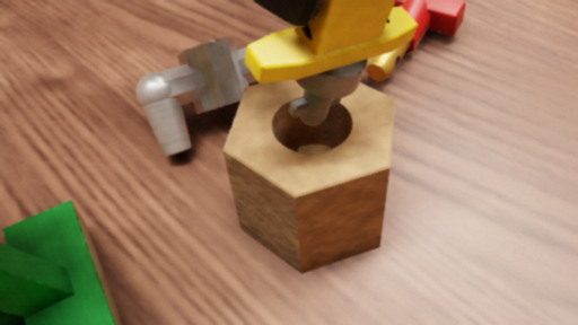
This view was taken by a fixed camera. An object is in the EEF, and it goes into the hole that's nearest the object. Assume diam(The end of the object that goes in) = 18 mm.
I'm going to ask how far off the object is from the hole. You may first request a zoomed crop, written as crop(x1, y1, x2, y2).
crop(180, 0, 460, 280)
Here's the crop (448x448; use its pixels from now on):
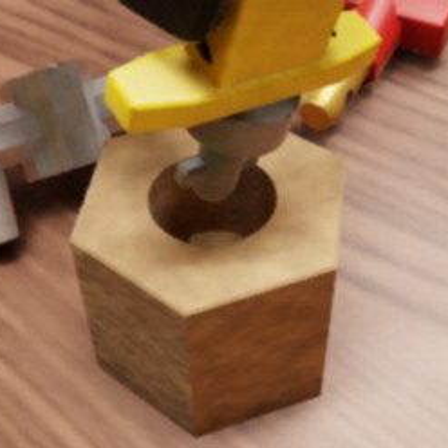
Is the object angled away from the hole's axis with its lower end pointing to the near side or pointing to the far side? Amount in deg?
Far side, 5°
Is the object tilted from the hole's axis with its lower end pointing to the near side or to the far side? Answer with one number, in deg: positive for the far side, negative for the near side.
+5
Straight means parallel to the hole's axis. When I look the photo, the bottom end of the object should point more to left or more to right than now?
right
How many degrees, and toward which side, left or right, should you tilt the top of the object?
14 degrees, left
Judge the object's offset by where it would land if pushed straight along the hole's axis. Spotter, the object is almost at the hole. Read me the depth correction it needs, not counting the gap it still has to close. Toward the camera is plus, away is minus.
-1.5 mm
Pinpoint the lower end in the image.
(209, 190)
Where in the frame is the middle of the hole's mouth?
(211, 197)
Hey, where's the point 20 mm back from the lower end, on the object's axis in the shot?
(236, 108)
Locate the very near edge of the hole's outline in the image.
(213, 245)
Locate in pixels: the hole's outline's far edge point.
(210, 153)
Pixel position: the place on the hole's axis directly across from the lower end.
(211, 184)
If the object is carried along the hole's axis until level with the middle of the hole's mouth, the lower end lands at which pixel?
(210, 203)
